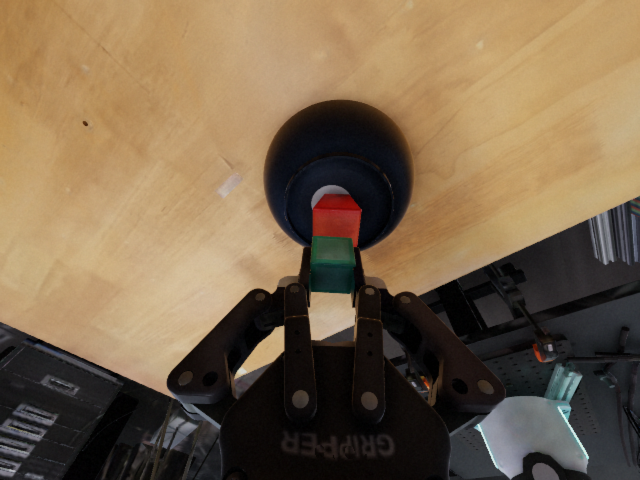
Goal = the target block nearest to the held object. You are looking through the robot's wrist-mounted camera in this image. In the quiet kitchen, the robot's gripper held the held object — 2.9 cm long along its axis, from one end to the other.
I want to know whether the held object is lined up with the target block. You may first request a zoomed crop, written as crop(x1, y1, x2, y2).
crop(250, 180, 390, 320)
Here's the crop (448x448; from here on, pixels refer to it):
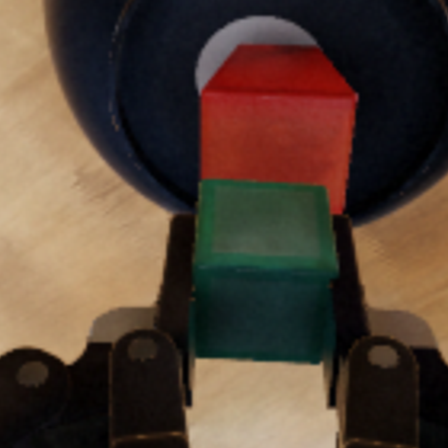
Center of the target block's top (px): (275, 157)
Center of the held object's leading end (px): (259, 227)
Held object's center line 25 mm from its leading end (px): (260, 303)
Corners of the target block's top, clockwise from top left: (200, 90), (357, 96), (343, 217), (200, 211)
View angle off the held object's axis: 39 deg
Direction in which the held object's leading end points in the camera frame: [0.02, -0.59, 0.81]
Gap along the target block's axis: 3.41 cm
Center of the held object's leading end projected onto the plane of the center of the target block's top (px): (260, 148)
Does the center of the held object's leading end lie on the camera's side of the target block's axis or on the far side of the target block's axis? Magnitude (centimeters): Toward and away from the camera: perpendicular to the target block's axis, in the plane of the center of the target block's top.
Camera's side, 0.27 cm
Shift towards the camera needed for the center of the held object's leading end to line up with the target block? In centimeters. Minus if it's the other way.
-0.27
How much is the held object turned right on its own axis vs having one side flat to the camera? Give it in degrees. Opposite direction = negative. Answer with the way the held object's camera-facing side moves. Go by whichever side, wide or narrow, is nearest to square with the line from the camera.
5
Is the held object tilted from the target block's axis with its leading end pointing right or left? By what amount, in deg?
Left, 1 deg
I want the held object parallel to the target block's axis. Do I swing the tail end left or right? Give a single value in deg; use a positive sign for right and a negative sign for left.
-1
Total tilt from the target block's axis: 2 deg
